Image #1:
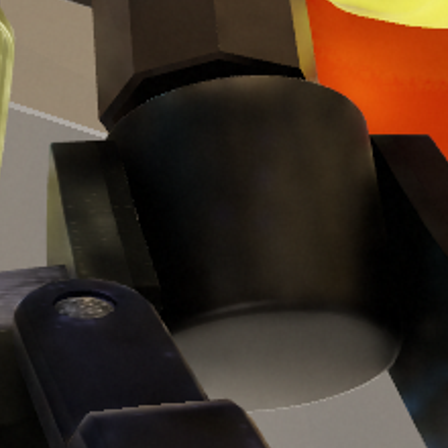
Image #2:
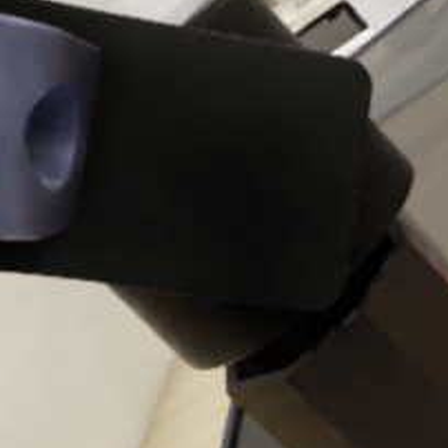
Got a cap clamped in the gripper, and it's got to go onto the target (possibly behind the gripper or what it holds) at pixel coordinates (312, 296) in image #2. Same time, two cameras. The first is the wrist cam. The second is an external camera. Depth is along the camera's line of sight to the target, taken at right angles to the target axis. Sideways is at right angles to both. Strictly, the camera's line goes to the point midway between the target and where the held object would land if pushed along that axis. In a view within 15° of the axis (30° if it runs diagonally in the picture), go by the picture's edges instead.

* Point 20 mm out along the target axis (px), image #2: (172, 155)

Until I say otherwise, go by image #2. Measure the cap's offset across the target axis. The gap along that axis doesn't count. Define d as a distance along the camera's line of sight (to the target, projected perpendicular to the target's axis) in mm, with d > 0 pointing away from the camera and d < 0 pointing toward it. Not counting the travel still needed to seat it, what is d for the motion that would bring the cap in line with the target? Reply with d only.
-3

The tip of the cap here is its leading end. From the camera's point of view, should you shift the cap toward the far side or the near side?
The near side
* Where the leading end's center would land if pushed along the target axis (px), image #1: (229, 126)
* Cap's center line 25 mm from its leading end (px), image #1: (259, 353)
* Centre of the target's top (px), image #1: (210, 116)
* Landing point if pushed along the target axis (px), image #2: (317, 279)
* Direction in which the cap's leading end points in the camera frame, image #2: [0.61, 0.72, 0.34]
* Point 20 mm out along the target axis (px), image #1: (228, 276)
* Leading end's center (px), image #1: (232, 145)

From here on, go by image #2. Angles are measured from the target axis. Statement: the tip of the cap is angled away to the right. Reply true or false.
false
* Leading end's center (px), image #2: (300, 262)

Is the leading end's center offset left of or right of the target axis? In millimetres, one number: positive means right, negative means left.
2

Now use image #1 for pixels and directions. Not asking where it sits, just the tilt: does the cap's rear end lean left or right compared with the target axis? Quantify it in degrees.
Right, 1°
